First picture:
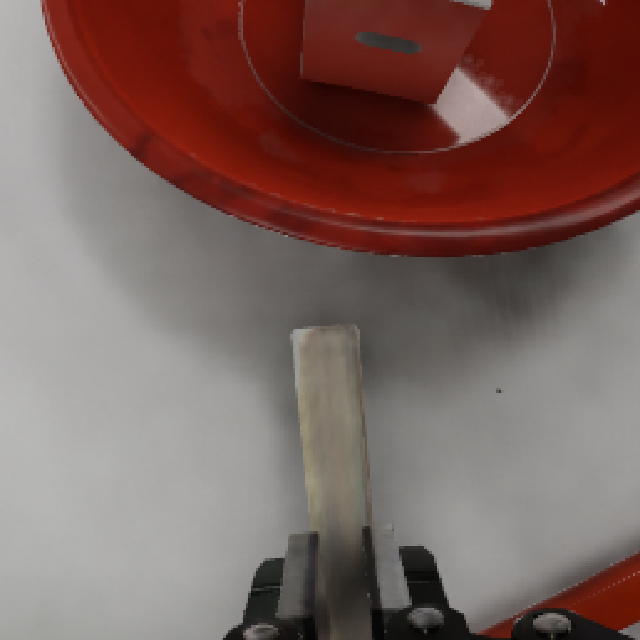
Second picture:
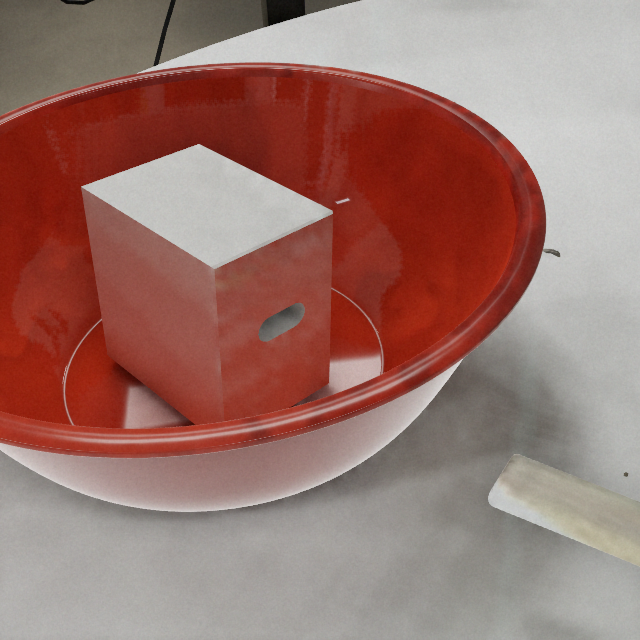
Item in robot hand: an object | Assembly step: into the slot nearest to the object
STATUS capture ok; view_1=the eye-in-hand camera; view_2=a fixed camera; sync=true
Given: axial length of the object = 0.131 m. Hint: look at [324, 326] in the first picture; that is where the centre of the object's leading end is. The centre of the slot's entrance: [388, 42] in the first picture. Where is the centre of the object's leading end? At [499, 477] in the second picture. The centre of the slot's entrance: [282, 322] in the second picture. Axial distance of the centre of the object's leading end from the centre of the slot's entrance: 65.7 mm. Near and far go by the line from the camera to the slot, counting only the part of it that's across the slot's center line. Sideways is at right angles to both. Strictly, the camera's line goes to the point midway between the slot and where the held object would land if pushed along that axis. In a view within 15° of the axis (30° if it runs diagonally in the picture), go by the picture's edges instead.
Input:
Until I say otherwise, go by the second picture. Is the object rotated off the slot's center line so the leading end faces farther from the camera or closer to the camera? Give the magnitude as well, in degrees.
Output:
closer, 9.3°

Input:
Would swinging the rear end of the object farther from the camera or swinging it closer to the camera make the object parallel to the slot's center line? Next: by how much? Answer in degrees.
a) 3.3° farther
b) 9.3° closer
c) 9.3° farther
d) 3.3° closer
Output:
b

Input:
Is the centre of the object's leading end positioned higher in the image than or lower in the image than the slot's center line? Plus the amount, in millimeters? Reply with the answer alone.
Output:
lower, 3.0 mm

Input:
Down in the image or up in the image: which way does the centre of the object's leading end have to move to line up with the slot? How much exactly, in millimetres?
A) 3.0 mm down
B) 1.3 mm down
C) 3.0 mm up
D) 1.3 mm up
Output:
C

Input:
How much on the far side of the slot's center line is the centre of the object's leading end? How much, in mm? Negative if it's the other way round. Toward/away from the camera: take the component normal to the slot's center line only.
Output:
-0.3

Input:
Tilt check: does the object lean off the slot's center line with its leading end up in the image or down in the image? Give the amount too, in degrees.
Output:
down, 11.1°

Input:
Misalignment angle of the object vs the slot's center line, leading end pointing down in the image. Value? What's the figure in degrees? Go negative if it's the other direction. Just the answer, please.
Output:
11.1

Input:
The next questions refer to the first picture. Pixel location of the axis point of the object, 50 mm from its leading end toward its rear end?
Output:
[346, 563]

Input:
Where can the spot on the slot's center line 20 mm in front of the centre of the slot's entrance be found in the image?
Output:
[373, 120]

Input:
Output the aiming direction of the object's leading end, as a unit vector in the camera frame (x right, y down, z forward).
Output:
[-0.09, -1.00, -0.04]

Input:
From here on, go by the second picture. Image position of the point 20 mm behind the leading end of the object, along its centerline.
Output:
[601, 517]

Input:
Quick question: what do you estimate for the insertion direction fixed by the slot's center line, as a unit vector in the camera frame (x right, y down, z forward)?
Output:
[-0.70, -0.42, 0.58]

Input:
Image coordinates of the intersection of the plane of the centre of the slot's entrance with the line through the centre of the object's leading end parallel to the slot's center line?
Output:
[274, 332]

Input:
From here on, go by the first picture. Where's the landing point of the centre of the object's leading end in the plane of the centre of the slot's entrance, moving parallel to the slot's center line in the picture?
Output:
[376, 44]
